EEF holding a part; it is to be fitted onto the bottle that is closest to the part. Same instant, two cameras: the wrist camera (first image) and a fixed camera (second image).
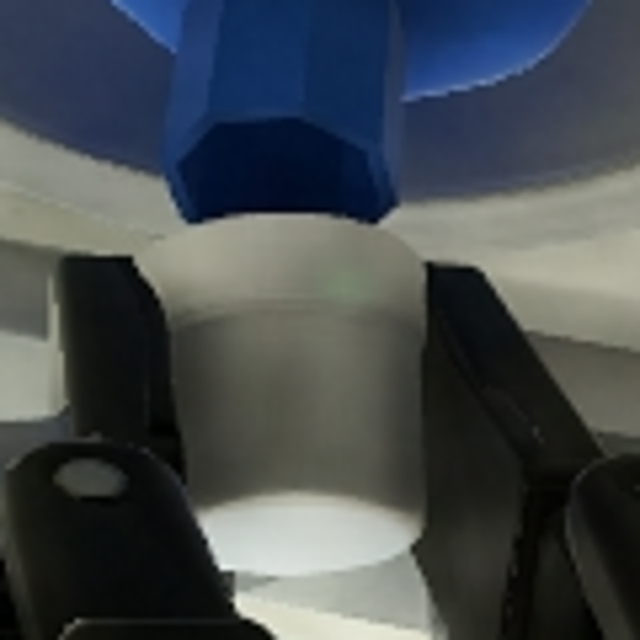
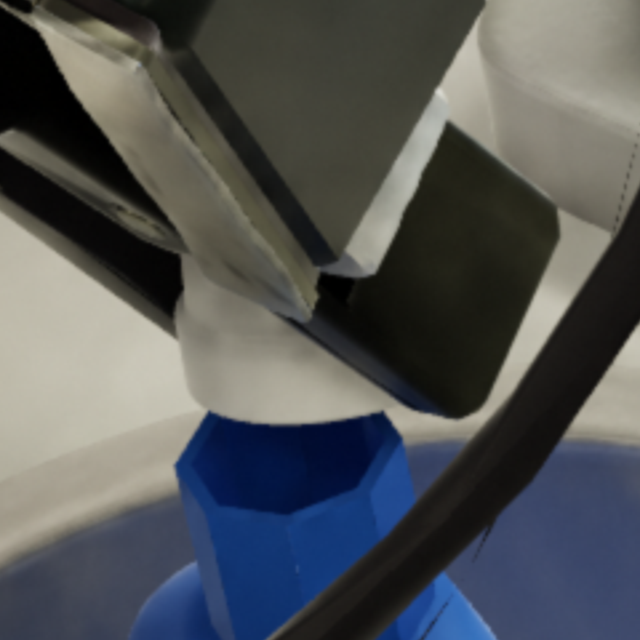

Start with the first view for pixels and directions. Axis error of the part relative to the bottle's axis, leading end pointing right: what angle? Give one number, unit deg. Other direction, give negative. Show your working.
Leading end at (272, 276)
20 mm back along its center line: (287, 503)
If it were straight, that would be at (252, 476)
The difference has a component of 38.3 px right
At about 12.77 px/mm, that's 38.3 / 12.77 = 3.0 mm
Its tail end leans asin(3.0 / 20) = 9° that way, so its leading end points left
So: -9
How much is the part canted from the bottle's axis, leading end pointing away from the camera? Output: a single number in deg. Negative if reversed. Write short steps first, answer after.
If it were straight, the part would be seen about 52° from end-on
It's seen about 66° from end-on
Its tail end leans 66 - 52 = 14° away from the camera, so its leading end points toward the camera
So: -14
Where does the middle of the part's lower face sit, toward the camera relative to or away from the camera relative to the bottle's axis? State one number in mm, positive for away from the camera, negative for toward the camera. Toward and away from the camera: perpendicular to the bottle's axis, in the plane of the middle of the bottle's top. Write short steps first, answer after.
The first view: leading end at (272, 276), bottle at (276, 184)
The second view: leading end at (329, 366), bottle at (288, 451)
Let g be the gap along the axis, d the offset away from the first view's camera, and s the offset to the right in the first view
s ≈ 0.5 mm
In the first view it looks 7.9 mm out along the axis: 0.76 g + 0.65 d = 7.9
In the second view it looks 5.2 mm across the axis (right is positive): 0.74 d - 0.68 s = 5.2
Solving: g = 4.0 mm, d = 7.5 mm
So: 7.5
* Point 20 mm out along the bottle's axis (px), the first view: (255, 379)
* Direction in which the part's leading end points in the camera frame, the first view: [0.03, -0.86, 0.51]
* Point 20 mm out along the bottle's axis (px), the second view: (246, 274)
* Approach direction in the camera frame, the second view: [0.13, 0.73, 0.67]
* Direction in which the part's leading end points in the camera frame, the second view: [0.11, 0.89, 0.44]
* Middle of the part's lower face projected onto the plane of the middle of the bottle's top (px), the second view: (336, 400)
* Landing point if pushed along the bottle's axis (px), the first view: (276, 240)
